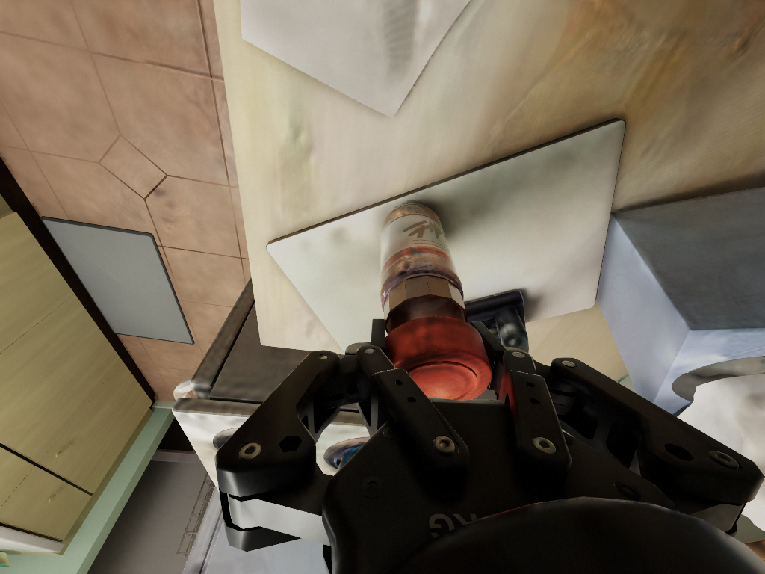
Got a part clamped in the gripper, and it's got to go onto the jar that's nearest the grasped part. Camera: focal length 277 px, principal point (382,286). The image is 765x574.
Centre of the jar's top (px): (425,325)
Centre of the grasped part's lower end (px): (430,351)
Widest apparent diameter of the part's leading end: 103 px
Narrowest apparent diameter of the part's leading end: 62 px
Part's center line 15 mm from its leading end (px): (434,375)
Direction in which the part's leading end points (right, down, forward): [-0.01, -0.64, 0.77]
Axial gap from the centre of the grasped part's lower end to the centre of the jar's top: 16.6 mm
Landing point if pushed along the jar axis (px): (426,328)
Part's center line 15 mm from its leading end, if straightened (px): (434,375)

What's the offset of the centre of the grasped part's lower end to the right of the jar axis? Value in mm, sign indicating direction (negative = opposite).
0.3

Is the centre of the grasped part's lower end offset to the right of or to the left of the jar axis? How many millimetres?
0.3 mm right

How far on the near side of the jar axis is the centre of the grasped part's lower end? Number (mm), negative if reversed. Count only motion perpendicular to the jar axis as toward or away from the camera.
-2.4
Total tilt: 1°
